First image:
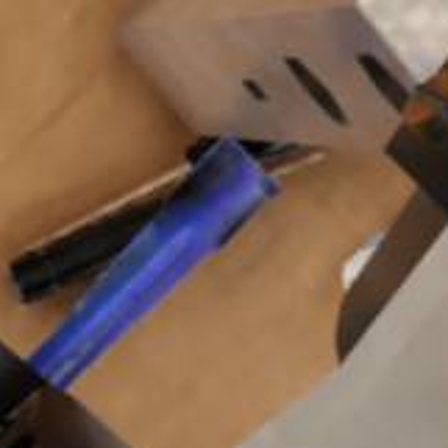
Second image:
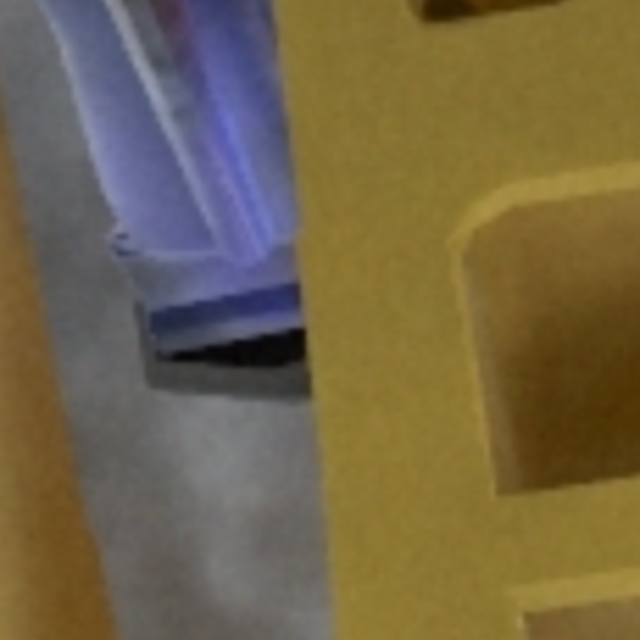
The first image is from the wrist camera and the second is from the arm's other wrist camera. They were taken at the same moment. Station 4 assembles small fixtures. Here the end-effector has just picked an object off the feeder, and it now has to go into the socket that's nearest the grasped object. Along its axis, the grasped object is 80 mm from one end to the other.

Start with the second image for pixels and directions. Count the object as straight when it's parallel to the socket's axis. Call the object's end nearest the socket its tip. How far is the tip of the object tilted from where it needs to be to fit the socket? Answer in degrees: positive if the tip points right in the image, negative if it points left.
+8°

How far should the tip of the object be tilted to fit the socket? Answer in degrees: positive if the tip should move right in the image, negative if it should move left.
-8°

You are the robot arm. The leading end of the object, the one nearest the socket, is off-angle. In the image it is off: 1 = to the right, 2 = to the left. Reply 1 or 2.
1

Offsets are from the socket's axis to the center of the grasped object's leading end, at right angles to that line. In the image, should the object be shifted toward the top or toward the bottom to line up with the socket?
Toward the bottom

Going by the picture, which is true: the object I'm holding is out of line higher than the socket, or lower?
higher

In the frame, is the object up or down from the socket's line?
It's up from the line in the frame.

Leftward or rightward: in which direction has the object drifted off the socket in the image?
Leftward

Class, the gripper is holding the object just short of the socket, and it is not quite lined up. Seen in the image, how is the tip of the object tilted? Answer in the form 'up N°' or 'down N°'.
down 15°

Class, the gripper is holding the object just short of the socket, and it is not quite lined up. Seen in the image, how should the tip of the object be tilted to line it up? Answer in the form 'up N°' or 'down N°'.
up 15°

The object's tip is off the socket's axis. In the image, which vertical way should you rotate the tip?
Up
